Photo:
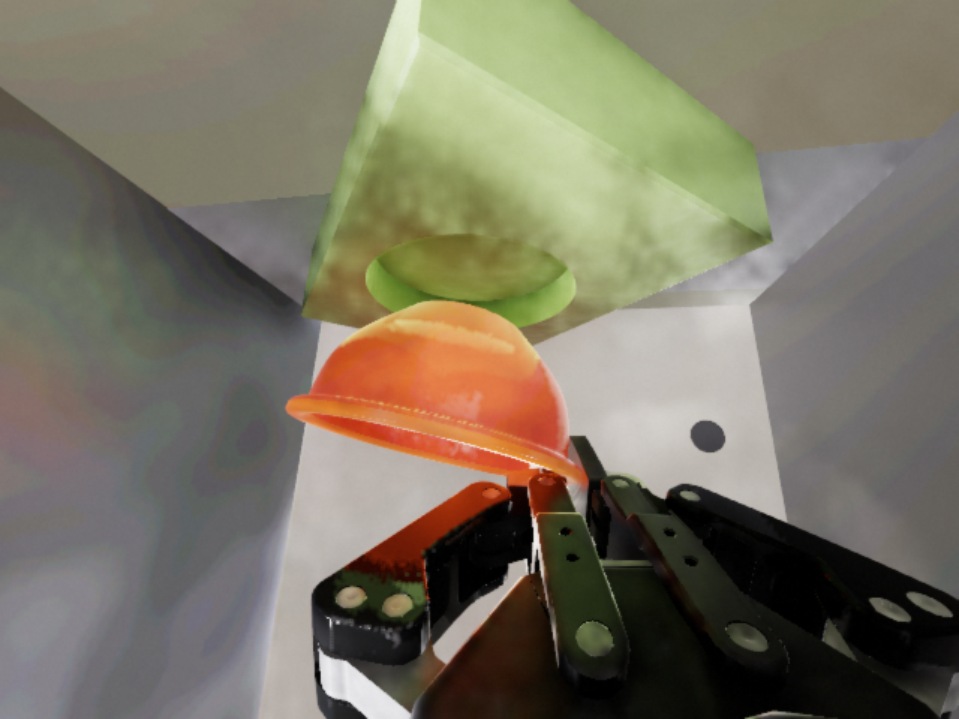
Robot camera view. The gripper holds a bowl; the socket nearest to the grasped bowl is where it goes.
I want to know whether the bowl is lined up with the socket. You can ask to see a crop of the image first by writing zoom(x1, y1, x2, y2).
zoom(270, 130, 690, 550)
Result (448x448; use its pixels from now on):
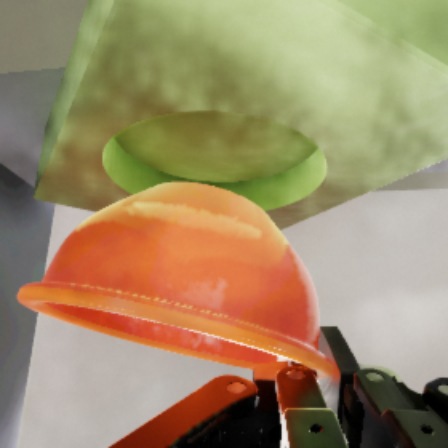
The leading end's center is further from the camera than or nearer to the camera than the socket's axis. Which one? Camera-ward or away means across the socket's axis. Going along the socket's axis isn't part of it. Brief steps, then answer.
Leading end at (209, 212), socket at (214, 175)
Gap along the axis ≈ 8.8 mm
Pushed straight in, it lands at (210, 191)
Its miss has a component of 16.6 px further from the camera
Scale that way ≈ 1.11 px/mm
Offset = 16.6 / 1.11 = 15.0 mm
=> Further
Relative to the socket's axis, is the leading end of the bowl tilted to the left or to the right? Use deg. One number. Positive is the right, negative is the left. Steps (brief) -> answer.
Leading end at (209, 212)
50 mm back along its center line: (176, 337)
If it were straight, that would be at (202, 341)
The difference has a component of 26.1 px to the left
At about 2.78 px/mm, that's 26.1 / 2.78 = 9.4 mm
Its back end leans asin(9.4 / 50) = 11° that way, so its leading end points to the right
=> 11
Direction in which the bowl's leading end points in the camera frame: [0.22, -0.92, 0.32]
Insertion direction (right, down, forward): [0.04, -0.96, 0.29]
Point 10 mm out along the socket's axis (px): (213, 200)
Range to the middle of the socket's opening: 16.2 cm
